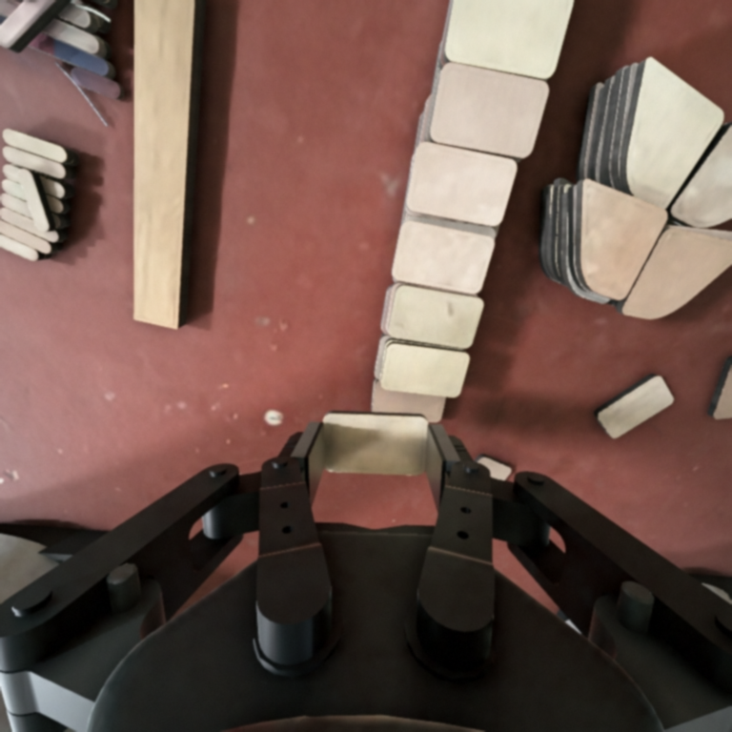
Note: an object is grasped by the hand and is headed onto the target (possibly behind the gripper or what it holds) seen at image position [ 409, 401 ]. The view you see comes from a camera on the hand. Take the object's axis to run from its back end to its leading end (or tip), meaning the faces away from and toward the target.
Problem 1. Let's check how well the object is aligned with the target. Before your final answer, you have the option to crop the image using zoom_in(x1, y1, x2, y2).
zoom_in(180, 260, 460, 540)
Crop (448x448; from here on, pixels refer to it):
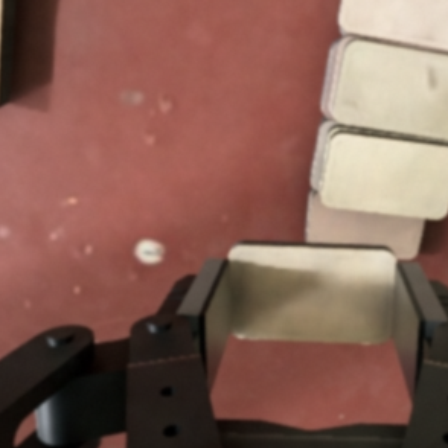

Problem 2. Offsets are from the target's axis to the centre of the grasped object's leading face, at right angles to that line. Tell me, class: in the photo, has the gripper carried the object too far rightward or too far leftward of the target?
It has carried it too far leftward.

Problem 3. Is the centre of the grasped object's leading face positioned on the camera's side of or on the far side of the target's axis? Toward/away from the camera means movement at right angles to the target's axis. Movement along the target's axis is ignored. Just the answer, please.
Camera's side

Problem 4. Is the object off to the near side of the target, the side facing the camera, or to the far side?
near

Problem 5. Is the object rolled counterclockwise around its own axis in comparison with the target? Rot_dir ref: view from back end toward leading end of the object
Yes

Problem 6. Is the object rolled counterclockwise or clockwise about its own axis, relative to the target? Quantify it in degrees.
Counterclockwise, 5°

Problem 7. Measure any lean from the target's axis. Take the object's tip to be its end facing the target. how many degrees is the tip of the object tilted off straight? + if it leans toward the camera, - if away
-11°

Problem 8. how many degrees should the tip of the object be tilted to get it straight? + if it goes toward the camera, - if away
+11°

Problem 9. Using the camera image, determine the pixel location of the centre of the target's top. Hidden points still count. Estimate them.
(366, 226)

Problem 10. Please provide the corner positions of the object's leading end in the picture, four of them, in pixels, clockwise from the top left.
(230, 239), (396, 245), (389, 336), (230, 330)

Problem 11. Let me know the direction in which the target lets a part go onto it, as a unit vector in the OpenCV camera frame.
[-0.03, -0.38, 0.93]

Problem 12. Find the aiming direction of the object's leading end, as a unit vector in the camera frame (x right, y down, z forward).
[0.03, -0.19, 0.98]

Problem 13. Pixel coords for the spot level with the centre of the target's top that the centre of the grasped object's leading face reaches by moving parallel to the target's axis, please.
(302, 197)

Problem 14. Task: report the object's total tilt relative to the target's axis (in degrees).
11°
